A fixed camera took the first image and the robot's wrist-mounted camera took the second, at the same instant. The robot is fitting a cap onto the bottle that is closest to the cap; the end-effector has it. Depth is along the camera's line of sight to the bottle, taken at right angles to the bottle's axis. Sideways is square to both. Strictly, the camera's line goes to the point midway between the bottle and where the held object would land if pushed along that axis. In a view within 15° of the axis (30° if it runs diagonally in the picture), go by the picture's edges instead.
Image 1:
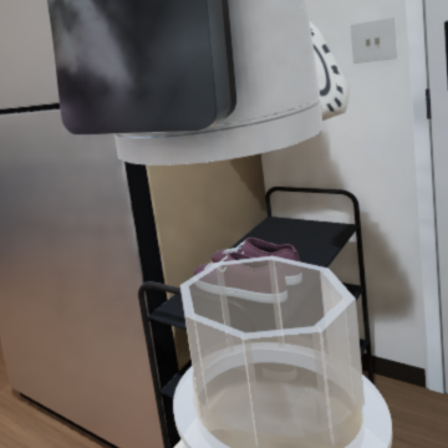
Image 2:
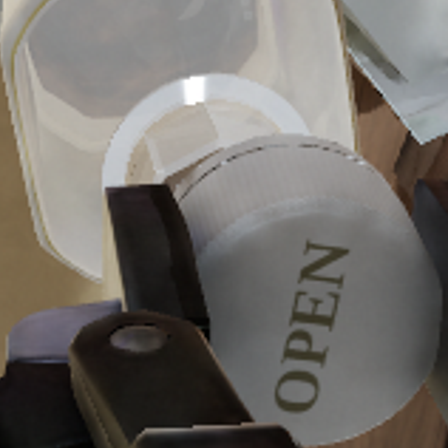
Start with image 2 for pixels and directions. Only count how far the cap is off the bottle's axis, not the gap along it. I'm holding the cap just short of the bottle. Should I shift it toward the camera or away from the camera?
I should shift it away from the camera.

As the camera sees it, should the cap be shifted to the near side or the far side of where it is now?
the far side

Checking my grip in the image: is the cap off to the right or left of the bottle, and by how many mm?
Right, 4.3 mm

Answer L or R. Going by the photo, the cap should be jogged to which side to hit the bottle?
L
